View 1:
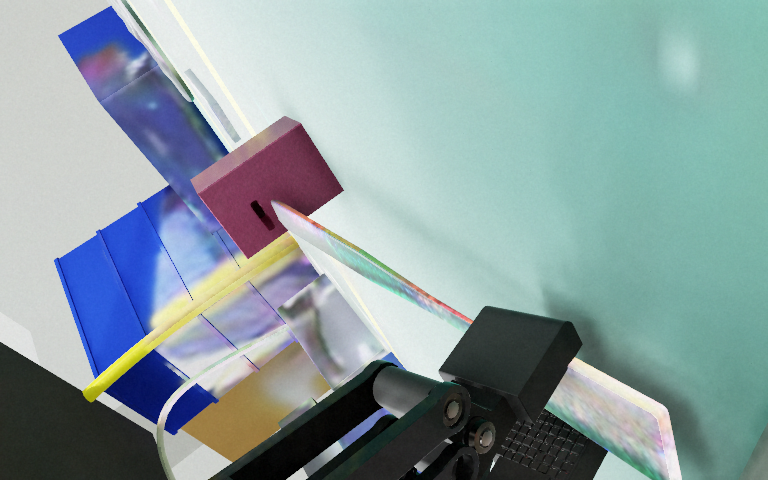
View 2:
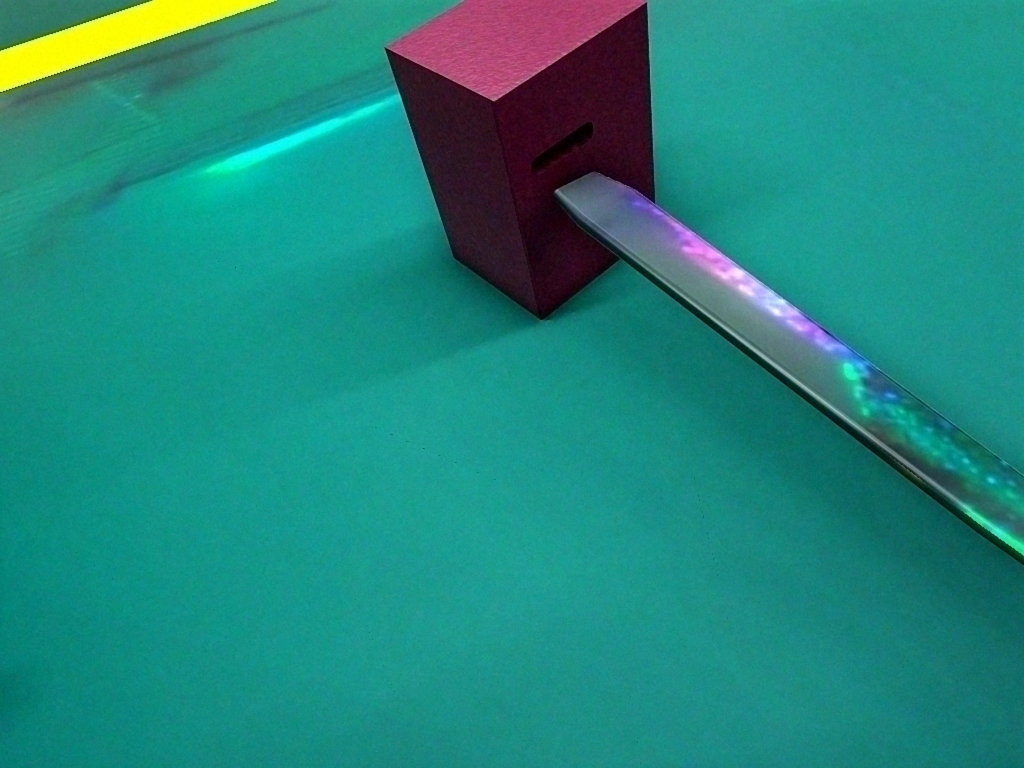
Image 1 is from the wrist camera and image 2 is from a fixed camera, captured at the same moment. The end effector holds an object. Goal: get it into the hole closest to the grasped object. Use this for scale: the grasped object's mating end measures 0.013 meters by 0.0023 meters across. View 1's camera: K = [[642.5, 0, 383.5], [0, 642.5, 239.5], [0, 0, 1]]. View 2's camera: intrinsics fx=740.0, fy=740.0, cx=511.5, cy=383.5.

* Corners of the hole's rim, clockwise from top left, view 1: (249, 204), (256, 198), (276, 226), (269, 231)
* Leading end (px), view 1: (276, 210)
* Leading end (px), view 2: (574, 184)
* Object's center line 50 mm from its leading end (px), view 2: (810, 360)
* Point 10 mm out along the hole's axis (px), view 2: (605, 170)
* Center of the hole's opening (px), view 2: (562, 149)
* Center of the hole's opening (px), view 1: (263, 215)
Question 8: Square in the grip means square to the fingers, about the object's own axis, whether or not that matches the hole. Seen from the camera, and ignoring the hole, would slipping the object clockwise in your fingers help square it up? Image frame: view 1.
No
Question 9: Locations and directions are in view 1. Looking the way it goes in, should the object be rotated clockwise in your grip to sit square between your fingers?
No
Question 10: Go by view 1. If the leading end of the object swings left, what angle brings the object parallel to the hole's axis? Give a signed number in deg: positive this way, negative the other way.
-7.4
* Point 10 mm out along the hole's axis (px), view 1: (268, 221)
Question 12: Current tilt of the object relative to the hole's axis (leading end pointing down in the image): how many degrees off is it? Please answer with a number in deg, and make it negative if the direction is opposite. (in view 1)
+0.8
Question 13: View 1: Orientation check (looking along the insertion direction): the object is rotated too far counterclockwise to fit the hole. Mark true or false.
False
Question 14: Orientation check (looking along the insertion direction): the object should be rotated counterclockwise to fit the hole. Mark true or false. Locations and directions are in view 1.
True
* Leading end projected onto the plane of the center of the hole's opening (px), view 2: (563, 178)
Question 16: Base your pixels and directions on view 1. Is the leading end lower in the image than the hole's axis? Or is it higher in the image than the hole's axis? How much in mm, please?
Higher, 2.3 mm
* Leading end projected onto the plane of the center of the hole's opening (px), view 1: (275, 209)
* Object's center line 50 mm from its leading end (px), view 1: (327, 241)
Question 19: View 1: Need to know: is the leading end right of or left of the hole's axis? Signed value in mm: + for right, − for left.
+5.1
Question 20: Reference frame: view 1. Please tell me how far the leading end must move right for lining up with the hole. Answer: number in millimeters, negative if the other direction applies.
-5.1
